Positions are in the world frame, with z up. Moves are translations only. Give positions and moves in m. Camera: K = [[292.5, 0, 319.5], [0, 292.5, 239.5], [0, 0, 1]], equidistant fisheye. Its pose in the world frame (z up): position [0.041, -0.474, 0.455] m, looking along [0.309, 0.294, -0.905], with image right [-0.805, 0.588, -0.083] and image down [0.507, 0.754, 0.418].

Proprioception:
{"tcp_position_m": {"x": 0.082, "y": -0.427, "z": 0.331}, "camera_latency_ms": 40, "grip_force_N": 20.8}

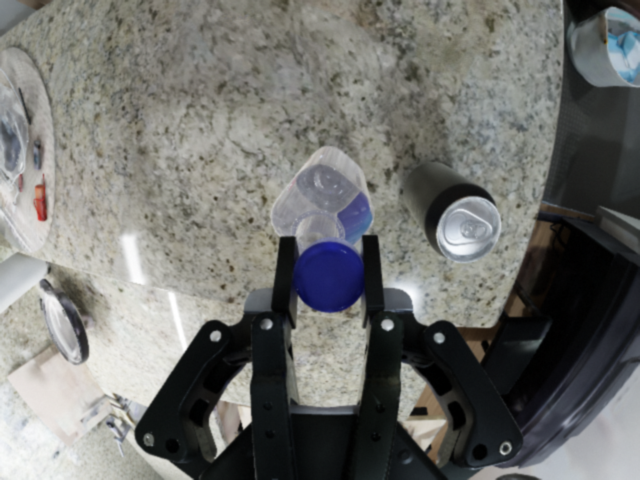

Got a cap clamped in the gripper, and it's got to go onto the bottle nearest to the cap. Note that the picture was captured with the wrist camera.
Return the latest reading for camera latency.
40 ms
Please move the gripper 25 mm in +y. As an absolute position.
{"x": 0.082, "y": -0.402, "z": 0.331}
